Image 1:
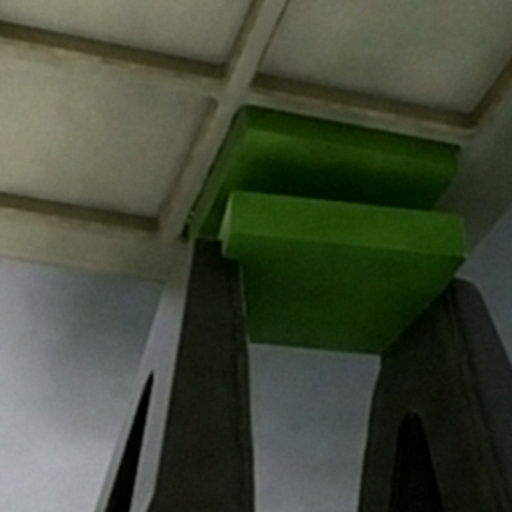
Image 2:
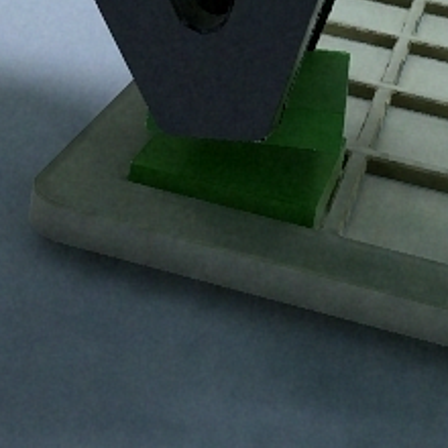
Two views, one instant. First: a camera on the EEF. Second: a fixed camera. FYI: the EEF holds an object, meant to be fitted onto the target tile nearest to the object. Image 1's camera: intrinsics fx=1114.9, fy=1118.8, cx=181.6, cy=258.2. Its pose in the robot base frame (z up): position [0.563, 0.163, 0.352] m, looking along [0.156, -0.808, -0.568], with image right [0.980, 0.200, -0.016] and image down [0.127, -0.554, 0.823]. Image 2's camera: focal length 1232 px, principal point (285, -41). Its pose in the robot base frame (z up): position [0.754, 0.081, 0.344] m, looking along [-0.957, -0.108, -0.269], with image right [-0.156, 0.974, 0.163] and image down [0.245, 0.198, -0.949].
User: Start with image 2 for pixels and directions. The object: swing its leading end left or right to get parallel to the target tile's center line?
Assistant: Left
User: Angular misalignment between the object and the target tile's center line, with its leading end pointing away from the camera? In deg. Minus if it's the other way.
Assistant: -1
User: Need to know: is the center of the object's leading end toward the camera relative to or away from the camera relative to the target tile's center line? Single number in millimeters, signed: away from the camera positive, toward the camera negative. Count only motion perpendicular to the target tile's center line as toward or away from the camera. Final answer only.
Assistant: -0.2
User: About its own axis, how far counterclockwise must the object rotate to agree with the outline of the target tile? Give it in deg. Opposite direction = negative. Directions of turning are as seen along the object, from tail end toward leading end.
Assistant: -8
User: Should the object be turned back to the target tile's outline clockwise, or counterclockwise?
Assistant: clockwise
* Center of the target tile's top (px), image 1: (316, 216)
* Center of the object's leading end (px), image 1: (321, 260)
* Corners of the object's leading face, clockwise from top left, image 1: (231, 188), (464, 213), (396, 319), (199, 299)
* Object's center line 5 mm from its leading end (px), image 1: (322, 298)
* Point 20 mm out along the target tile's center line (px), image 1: (326, 364)
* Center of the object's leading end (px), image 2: (252, 107)
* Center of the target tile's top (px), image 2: (245, 148)
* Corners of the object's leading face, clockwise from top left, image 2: (177, 67), (347, 86), (341, 153), (145, 131)
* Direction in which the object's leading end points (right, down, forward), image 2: [-0.09, 0.97, 0.24]
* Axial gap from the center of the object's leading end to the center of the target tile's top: 6.4 mm
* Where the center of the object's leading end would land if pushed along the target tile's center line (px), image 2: (245, 149)
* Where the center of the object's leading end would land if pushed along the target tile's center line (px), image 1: (318, 215)
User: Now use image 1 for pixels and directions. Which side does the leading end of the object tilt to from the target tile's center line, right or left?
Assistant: Right
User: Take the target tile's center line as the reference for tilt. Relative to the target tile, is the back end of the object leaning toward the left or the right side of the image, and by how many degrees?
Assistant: Toward the left side, 2 degrees
